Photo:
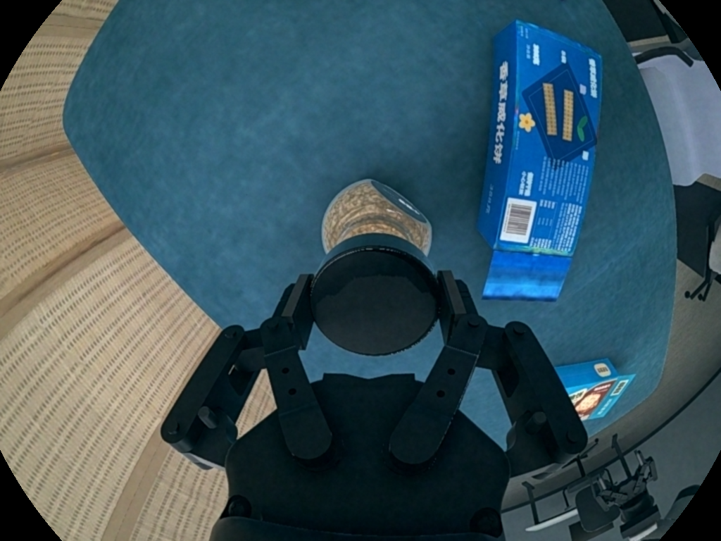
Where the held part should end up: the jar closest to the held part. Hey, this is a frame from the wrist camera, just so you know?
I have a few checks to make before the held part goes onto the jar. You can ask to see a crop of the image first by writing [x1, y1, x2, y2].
[290, 170, 530, 410]
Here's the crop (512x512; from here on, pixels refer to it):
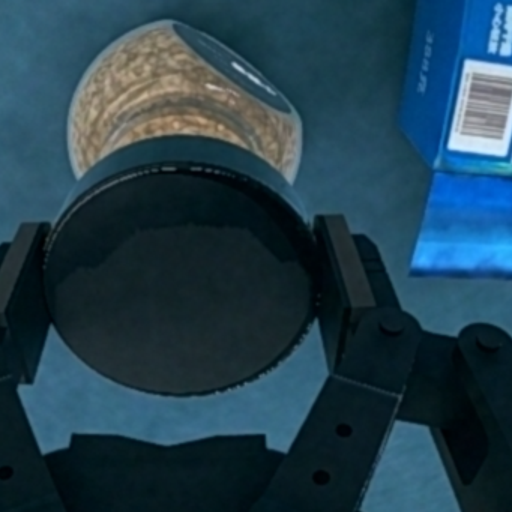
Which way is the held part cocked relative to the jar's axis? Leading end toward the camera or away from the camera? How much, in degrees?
1 degree away
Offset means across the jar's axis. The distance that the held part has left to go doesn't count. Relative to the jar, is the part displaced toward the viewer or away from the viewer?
Toward the viewer
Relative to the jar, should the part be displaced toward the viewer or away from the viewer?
Away from the viewer
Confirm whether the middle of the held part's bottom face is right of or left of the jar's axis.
Right
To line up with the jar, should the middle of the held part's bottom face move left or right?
Left
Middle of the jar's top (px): (181, 192)
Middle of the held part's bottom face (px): (183, 255)
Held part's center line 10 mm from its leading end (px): (181, 277)
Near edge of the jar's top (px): (185, 105)
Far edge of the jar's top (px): (176, 269)
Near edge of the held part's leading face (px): (190, 132)
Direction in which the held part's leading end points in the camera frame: [0.08, -0.45, 0.89]
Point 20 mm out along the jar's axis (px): (179, 220)
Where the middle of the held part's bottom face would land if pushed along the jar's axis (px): (187, 173)
